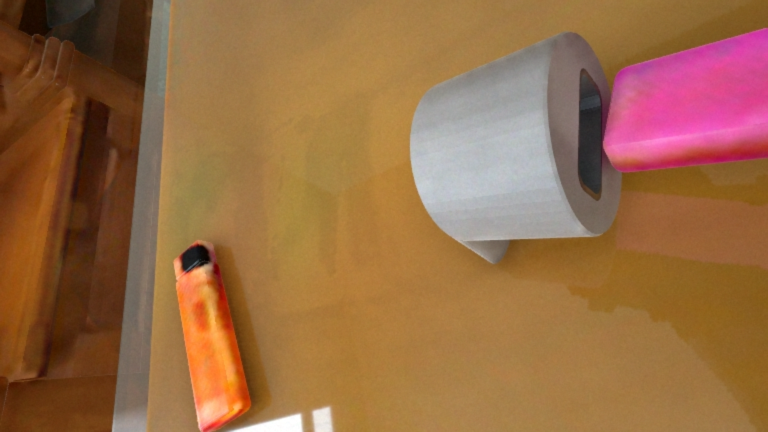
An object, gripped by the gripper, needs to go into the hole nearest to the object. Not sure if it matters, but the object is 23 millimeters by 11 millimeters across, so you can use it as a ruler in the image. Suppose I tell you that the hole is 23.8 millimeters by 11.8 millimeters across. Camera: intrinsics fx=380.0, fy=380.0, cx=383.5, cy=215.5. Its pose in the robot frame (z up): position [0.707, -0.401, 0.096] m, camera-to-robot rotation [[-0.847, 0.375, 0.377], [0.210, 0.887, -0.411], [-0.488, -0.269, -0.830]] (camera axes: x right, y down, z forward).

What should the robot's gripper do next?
Swing the object's back end 2° toward the top of the picture, pivoting on its leading end. Twist it 15° anticlockwise, as seen from its back end. Move the object 1.7 mm toward the bottom of the picture and 9.0 mm toward the viewer. Then push it straight in.
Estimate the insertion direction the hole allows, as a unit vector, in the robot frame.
[0.88, -0.37, -0.29]
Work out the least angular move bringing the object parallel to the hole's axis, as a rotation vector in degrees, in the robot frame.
[1, 0, 3]
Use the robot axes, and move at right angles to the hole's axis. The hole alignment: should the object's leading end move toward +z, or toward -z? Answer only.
+z
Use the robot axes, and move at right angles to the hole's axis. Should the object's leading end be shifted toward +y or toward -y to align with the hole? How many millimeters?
+y, 4.5 mm
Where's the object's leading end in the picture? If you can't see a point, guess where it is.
(612,121)
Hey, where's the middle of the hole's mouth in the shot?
(590,134)
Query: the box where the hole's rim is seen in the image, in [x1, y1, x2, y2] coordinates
[578, 69, 601, 198]
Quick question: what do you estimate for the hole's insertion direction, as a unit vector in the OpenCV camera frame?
[-0.68, 0.08, 0.72]
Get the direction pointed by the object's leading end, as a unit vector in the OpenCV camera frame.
[-0.68, 0.03, 0.73]
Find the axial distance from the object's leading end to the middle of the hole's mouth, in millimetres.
1.9 mm
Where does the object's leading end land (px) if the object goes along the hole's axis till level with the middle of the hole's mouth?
(603,123)
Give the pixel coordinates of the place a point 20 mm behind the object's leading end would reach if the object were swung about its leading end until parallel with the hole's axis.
(738,92)
